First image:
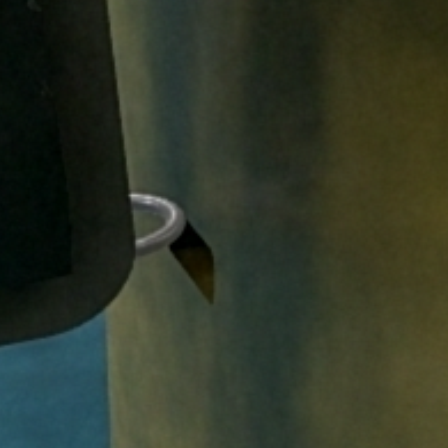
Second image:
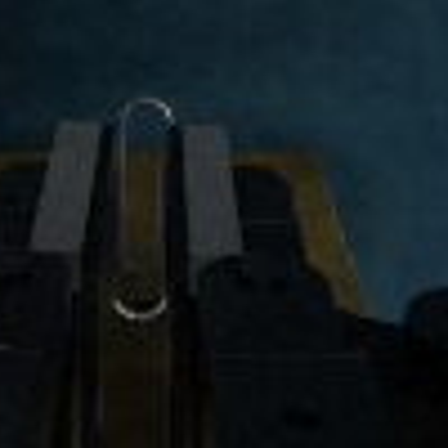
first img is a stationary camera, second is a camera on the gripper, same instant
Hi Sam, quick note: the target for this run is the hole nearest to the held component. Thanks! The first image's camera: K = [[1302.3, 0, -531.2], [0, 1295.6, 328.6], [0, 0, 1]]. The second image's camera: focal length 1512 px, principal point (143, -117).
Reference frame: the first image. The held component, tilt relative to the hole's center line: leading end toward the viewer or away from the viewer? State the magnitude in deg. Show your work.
If it were straight, the held component would be seen about 77° from end-on
It's seen about 78° from end-on
Its rear end leans 78 - 77 = 1° away from the viewer, so its leading end points toward the viewer
Answer: 1° toward
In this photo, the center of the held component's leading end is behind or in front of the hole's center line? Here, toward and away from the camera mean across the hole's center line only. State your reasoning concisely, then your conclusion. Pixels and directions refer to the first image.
The first image: leading end at (182, 213), hole at (189, 250)
The second image: leading end at (140, 319), hole at (173, 309)
Let g be the gap along the axis, d the offset away from the first image's camera, and s the offset downward in the first image
s ≈ -2.3 mm
In the first image it looks 0.1 mm out along the axis: 0.97 g + 0.23 d = 0.1
In the second image it looks -4.0 mm across the axis (right is positive): 0.88 d - 0.48 s = -4.0
Solving: g = 1.5 mm, d = -5.8 mm
Answer: In front
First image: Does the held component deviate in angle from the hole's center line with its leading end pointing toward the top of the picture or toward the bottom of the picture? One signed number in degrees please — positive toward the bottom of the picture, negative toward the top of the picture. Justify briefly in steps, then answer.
Leading end at (182, 213)
10 mm back along its center line: (2, 249)
If it were straight, that would be at (1, 236)
The difference has a component of 13.0 px toward the bottom of the picture
At about 16.35 px/mm, that's 13.0 / 16.35 = 0.8 mm
Its rear end leans asin(0.8 / 10) = 5° that way, so its leading end points toward the top of the picture
Answer: -5
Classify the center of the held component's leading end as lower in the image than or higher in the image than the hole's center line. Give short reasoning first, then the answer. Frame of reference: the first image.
Leading end at (182, 213), hole at (189, 250)
Gap along the axis ≈ 1.5 mm
Pushed straight in, it lands at (210, 209)
Its miss has a component of 37.4 px toward the top of the picture
Scale that way ≈ 16.43 px/mm
Offset = 37.4 / 16.43 = 2.3 mm
Answer: Higher
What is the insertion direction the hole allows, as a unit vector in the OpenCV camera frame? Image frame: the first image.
[0.96, -0.12, -0.27]
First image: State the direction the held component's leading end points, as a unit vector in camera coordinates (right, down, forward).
[0.94, -0.20, -0.29]
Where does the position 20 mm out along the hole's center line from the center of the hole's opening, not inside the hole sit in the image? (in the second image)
(178, 166)
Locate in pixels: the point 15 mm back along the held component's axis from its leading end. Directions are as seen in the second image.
(141, 205)
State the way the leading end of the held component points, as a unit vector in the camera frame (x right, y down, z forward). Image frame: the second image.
[-0.01, 0.97, 0.22]
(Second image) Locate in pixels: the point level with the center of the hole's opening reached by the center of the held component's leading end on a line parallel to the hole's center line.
(139, 330)
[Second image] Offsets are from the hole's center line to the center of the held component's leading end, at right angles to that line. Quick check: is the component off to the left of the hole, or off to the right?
It's off to the left.
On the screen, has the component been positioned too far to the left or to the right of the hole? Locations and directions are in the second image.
It has been positioned too far to the left.
